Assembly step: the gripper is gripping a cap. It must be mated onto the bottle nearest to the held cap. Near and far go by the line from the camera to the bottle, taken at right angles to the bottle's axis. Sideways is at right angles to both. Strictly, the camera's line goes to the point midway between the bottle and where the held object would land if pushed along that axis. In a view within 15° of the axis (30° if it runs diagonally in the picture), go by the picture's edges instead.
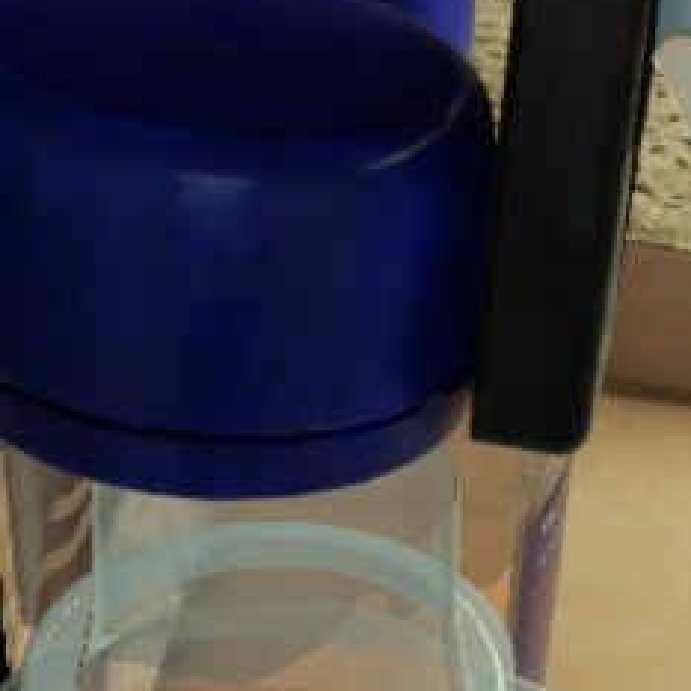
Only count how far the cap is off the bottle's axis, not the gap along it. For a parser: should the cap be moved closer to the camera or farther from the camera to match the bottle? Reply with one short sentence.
It should be moved farther from the camera.
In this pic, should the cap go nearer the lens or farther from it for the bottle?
Farther
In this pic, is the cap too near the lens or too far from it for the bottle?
Too near
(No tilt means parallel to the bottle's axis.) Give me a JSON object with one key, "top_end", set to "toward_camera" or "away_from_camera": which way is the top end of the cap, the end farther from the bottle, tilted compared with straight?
{"top_end": "away_from_camera"}
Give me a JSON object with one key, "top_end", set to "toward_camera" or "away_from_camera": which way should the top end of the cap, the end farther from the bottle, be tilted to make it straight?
{"top_end": "toward_camera"}
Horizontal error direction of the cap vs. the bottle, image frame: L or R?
L
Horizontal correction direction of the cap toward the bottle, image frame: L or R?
R
